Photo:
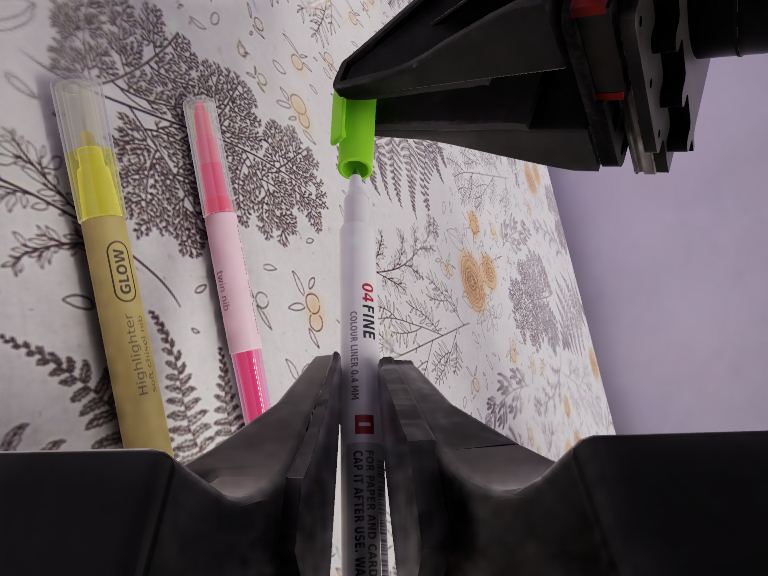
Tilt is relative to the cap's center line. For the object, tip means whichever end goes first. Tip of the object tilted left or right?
Left

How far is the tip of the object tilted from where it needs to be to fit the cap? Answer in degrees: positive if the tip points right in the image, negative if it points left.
-3.8°

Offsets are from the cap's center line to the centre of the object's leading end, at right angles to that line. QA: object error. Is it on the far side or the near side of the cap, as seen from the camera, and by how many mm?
Near side, 4.3 mm

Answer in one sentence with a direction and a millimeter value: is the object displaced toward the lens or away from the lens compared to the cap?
It is displaced 4.3 mm toward the lens.

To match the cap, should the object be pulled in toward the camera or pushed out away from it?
Pushed out
